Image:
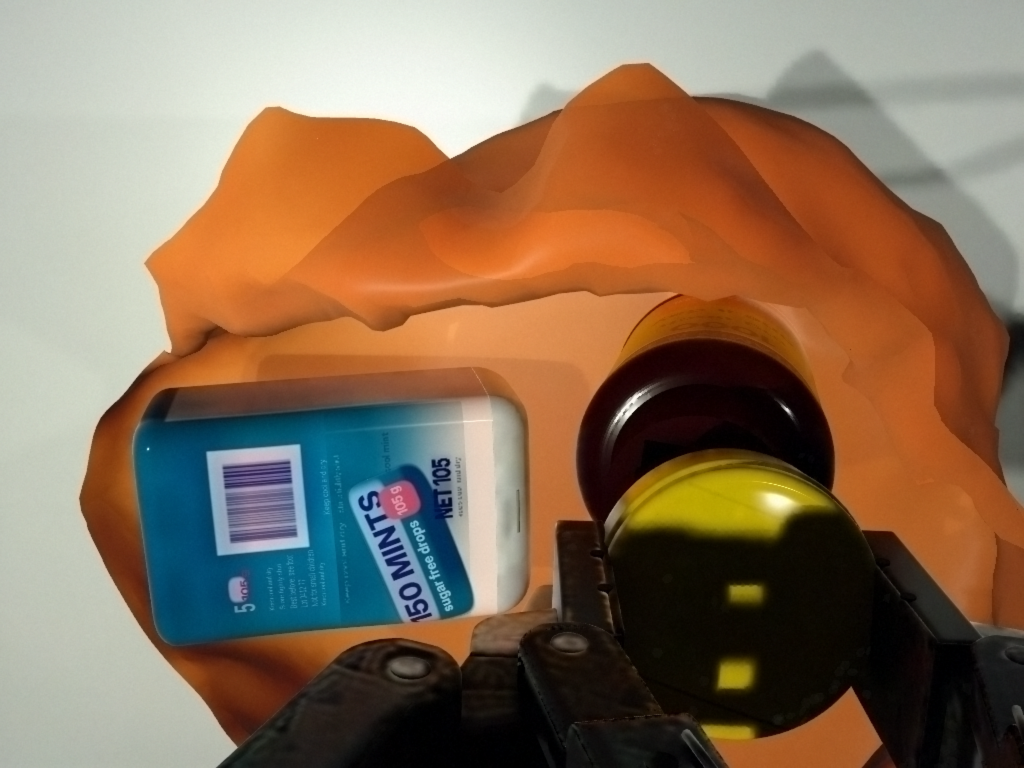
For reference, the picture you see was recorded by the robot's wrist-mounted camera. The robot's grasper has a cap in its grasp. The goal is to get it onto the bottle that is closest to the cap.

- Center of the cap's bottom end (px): [722, 576]
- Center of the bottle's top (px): [696, 507]
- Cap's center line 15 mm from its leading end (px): [741, 609]
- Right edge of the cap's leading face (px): [853, 585]
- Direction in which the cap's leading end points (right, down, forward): [0.02, -0.14, 0.99]
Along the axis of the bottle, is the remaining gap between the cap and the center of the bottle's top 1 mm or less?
No
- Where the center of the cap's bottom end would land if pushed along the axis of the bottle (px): [725, 526]
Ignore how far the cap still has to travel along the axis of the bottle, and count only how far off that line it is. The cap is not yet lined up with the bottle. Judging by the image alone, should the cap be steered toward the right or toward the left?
Toward the left
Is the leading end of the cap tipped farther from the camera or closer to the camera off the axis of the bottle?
Farther
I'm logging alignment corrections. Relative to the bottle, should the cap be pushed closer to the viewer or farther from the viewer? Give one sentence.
It should be pushed closer to the viewer.
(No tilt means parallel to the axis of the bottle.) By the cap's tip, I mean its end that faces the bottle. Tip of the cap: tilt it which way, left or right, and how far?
10° to the right
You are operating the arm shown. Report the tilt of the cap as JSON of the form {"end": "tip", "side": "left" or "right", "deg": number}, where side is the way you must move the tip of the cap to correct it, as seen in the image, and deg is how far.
{"end": "tip", "side": "right", "deg": 10}
